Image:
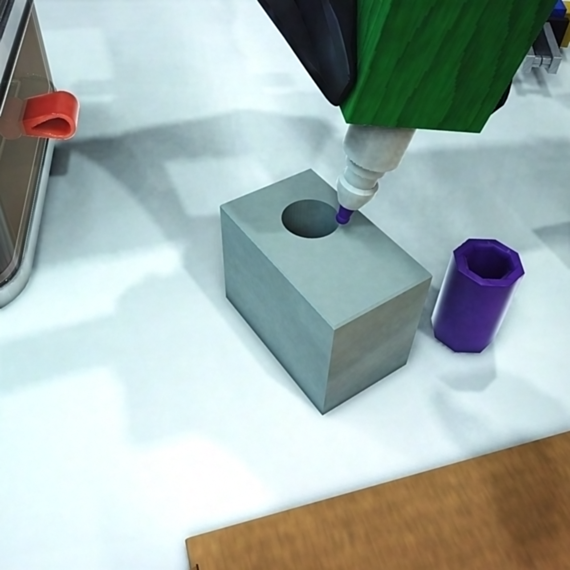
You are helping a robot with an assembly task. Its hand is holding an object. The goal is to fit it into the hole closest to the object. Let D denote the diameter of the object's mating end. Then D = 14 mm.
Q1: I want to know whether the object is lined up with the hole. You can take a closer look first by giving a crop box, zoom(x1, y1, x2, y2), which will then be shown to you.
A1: zoom(190, 0, 500, 310)
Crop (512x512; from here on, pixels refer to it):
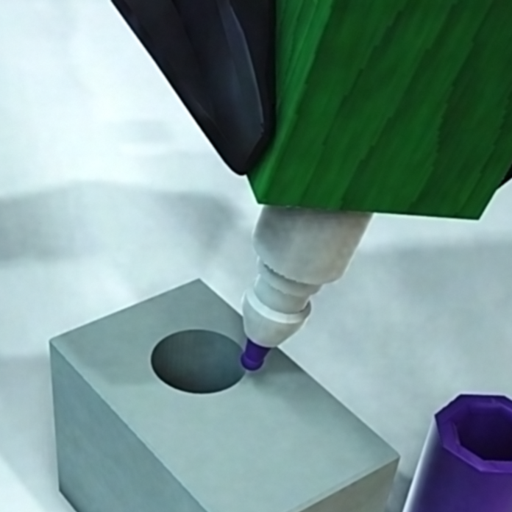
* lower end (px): (248, 367)
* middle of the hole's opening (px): (199, 360)
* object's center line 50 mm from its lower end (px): (375, 76)
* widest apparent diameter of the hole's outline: 97 px
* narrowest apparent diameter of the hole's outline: 64 px
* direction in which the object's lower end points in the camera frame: [-0.23, 0.61, 0.76]
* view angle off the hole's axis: 49 deg
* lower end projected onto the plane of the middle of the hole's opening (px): (247, 381)
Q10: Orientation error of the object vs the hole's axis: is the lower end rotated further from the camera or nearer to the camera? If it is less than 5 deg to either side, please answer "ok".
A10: ok
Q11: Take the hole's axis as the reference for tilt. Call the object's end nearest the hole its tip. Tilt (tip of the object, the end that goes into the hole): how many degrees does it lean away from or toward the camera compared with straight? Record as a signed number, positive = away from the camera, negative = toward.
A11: 2°
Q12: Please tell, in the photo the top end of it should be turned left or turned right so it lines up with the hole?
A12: left
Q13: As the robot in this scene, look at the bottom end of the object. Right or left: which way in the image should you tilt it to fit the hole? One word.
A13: right
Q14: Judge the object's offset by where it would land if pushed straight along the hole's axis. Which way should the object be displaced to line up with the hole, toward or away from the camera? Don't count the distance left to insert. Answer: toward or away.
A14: away
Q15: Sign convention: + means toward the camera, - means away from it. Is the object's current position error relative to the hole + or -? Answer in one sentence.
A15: The error is +.
